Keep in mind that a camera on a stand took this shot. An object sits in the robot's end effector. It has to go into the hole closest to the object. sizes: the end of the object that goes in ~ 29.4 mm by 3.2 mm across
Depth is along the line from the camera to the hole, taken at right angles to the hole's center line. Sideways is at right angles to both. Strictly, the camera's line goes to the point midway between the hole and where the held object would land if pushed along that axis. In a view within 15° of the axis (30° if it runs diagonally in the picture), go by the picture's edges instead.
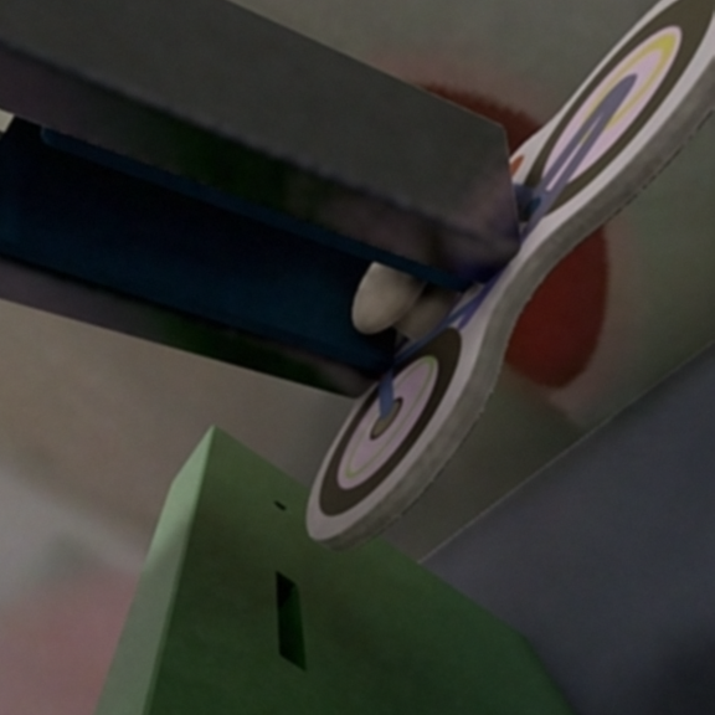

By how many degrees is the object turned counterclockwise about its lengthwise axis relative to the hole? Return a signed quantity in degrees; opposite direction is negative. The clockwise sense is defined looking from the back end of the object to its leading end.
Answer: 6
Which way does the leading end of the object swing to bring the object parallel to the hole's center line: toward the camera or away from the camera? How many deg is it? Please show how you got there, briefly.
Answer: If it were straight, the object would be seen about 78° from end-on
It's seen about 79° from end-on
Its back end leans 79 - 78 = 1° away from the camera, so its leading end points toward the camera
Answer: Away, 1 degree
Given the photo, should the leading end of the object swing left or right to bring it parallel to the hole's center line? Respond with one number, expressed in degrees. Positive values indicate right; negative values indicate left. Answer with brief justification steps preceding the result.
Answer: Leading end at x=316, y=538
50 mm back along its center line: x=604, y=161
If it were straight, that would be at x=612, y=165
The difference has a component of 9.2 px left
At about 9.61 px/mm, that's 9.2 / 9.61 = 1.0 mm
Its back end leans asin(1.0 / 50) = 1° that way, so its leading end points right
Answer: -1
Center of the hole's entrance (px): x=289, y=616
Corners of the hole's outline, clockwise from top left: x=275, y=570, x=298, y=585, x=307, y=673, x=279, y=654
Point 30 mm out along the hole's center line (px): x=445, y=424
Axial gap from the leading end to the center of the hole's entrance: 10.3 mm
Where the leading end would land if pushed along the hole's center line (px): x=267, y=601
